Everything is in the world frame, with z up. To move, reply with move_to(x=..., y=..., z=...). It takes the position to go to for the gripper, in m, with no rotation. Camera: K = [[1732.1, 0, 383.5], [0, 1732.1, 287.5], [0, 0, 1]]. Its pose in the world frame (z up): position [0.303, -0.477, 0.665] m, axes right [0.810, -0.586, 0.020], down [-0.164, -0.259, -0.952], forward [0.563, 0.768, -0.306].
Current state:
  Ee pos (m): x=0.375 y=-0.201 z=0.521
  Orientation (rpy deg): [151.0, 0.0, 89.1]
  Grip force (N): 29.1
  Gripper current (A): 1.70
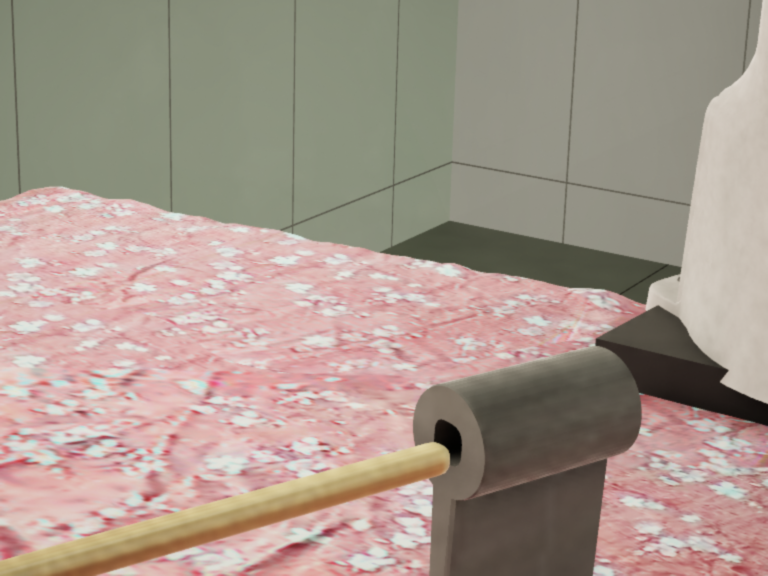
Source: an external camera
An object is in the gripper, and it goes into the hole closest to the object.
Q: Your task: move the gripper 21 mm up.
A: move_to(x=0.375, y=-0.201, z=0.542)
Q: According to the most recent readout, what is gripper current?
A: 1.70 A
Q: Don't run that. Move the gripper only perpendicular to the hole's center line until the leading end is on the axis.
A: move_to(x=0.375, y=-0.191, z=0.519)
